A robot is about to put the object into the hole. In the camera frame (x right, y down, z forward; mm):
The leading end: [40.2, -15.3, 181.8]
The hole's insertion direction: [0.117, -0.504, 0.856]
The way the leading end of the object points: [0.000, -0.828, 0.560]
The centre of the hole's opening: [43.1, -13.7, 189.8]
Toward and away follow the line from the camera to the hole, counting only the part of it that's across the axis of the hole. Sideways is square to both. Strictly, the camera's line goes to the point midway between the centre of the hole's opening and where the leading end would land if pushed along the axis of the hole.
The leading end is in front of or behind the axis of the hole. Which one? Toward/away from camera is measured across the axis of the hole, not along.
in front

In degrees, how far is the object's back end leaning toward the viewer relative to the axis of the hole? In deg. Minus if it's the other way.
-26

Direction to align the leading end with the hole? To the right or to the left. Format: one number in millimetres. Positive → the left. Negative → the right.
-0.7
